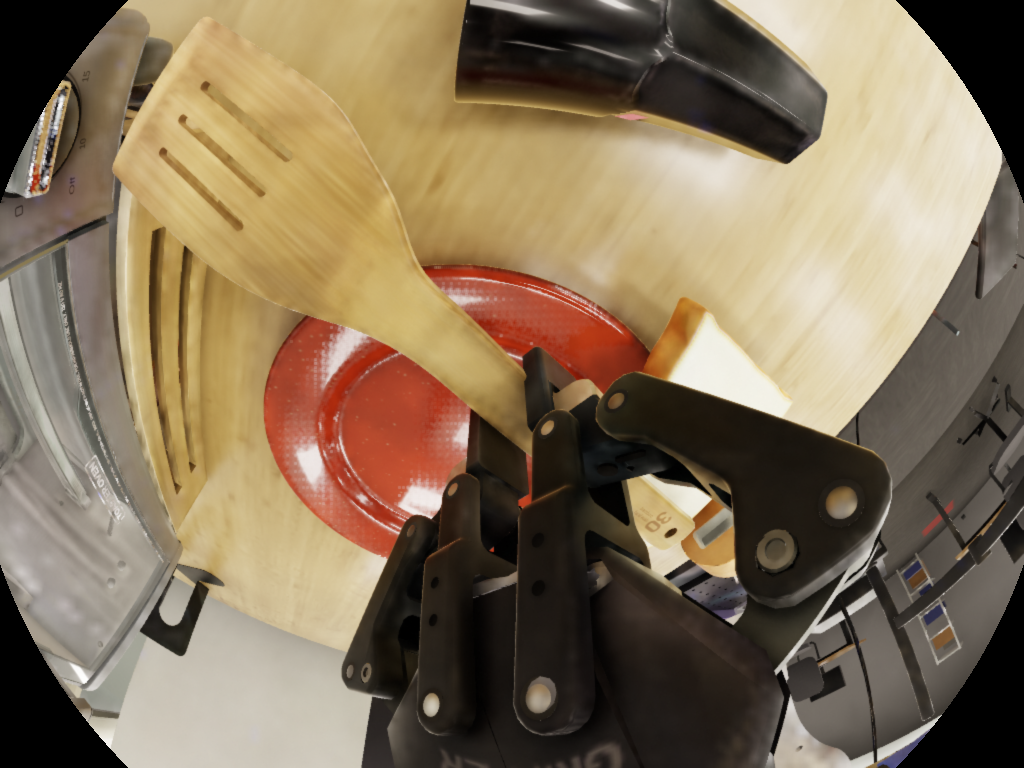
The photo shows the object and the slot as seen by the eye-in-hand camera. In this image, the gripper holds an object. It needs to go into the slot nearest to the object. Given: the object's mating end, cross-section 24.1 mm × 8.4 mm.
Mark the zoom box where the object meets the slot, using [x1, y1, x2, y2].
[620, 470, 800, 650]
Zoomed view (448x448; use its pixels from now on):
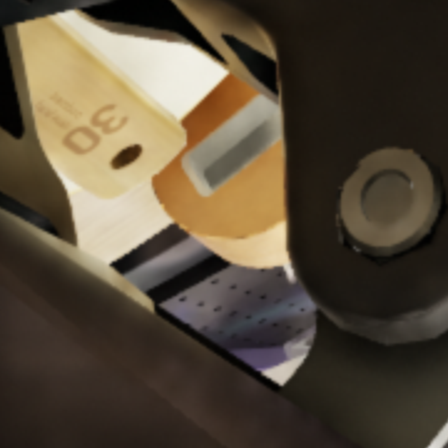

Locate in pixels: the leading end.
(147, 165)

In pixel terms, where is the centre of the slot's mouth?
(240, 140)

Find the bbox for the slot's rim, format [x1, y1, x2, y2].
[184, 87, 296, 193]

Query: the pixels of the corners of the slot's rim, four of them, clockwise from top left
(184, 157), (270, 87), (296, 121), (208, 193)

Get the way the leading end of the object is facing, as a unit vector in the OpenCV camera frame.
[0.68, 0.59, 0.44]

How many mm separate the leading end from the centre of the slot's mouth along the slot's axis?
37 mm

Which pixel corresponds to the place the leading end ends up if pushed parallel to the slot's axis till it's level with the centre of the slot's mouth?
(200, 209)

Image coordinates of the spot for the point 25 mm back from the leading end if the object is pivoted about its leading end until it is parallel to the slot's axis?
(102, 126)

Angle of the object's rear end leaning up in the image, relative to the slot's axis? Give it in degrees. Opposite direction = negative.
-1

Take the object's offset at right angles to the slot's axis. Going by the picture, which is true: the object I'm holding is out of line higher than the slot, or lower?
lower

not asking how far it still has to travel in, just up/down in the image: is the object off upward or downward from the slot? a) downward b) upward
a

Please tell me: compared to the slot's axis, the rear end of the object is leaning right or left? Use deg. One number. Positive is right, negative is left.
0

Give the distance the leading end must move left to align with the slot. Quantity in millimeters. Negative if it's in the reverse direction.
-16
